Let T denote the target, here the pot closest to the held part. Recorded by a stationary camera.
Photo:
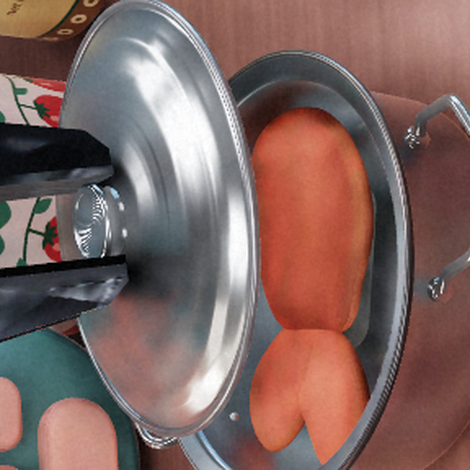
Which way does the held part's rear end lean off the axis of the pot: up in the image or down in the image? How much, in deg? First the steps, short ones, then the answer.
Leading end at (161, 216)
10 mm back along its center line: (119, 220)
If it were straight, that would be at (121, 213)
The difference has a component of 8.0 px down in the image
At about 4.7 px/mm, that's 8.0 / 4.7 = 1.7 mm
Its rear end leans asin(1.7 / 10) = 10° that way, so its leading end points up in the image
Answer: down, 10°
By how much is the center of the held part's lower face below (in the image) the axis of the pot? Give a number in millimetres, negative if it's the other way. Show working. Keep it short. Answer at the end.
Leading end at (161, 216), pot at (271, 280)
Gap along the axis ≈ 18.6 mm
Pushed straight on, it lands at (234, 223)
Its miss has a component of 53.2 px up in the image
Scale that way ≈ 4.65 px/mm
Offset = 53.2 / 4.65 = 11.4 mm
Answer: -11.4
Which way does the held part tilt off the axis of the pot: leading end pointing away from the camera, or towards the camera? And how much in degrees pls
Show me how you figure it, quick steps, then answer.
If it were straight, the held part would be seen about 58° from end-on
It's seen about 64° from end-on
Its rear end leans 64 - 58 = 6° away from the camera, so its leading end points towards the camera
Answer: towards, 6°
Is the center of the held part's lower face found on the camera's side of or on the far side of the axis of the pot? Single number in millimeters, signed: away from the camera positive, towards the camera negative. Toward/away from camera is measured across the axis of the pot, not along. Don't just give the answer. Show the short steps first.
Leading end at (161, 216), pot at (271, 280)
Gap along the axis ≈ 18.6 mm
Pushed straight on, it lands at (234, 223)
Its miss has a component of 42.2 px away from the camera
Scale that way ≈ 2.54 px/mm
Offset = 42.2 / 2.54 = 16.6 mm
Answer: 16.6
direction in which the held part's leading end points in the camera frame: [0.88, -0.09, 0.47]
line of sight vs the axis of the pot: 56°
